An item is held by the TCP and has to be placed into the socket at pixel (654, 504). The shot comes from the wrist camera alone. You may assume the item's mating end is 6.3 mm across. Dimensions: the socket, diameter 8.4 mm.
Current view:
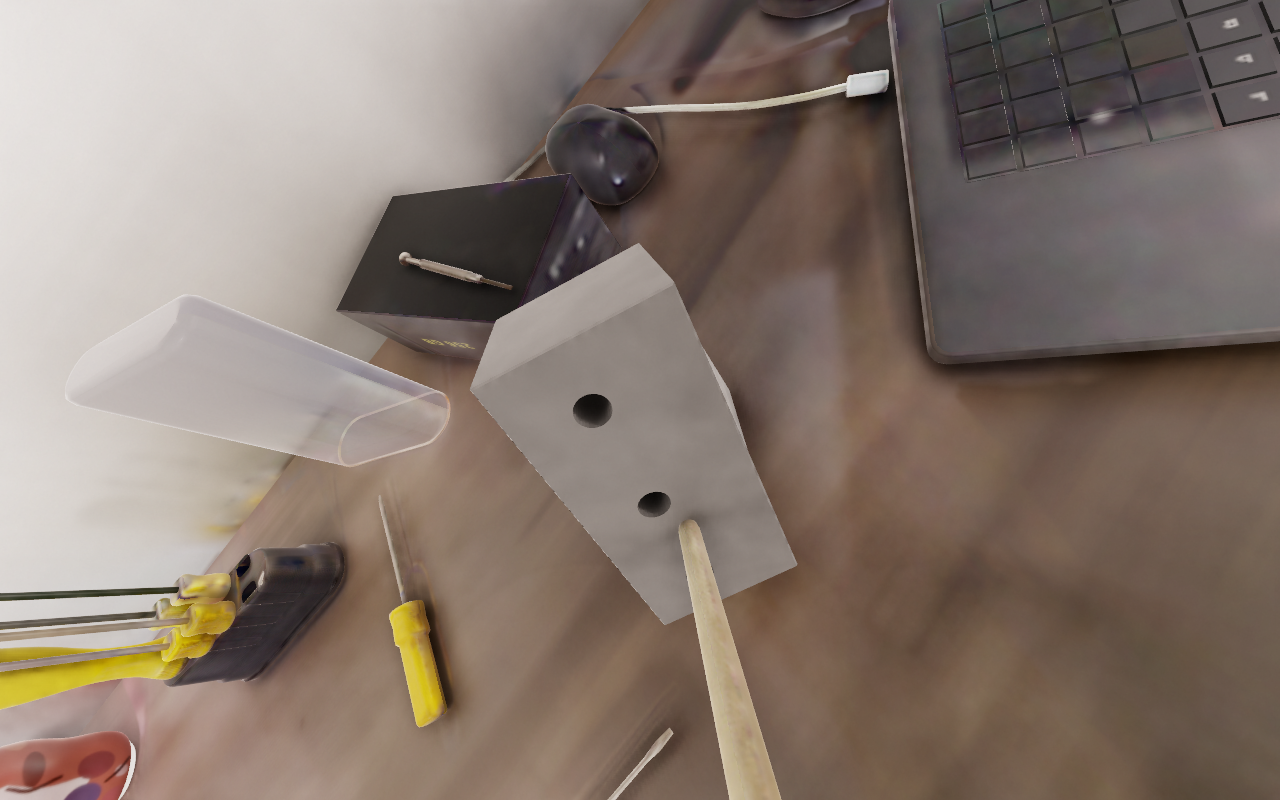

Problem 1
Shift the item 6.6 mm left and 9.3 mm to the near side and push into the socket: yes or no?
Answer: No. Swing the item's rear end 4.2° right, pivoting on its leading end. Then make that move, and push it straight in.
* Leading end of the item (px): [687, 523]
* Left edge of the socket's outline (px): [638, 510]
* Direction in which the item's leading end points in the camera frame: [-0.09, -0.50, 0.86]
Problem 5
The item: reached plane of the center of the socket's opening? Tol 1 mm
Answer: Yes
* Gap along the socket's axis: 0.5 mm
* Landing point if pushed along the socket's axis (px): [686, 522]
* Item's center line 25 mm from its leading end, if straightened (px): [718, 611]
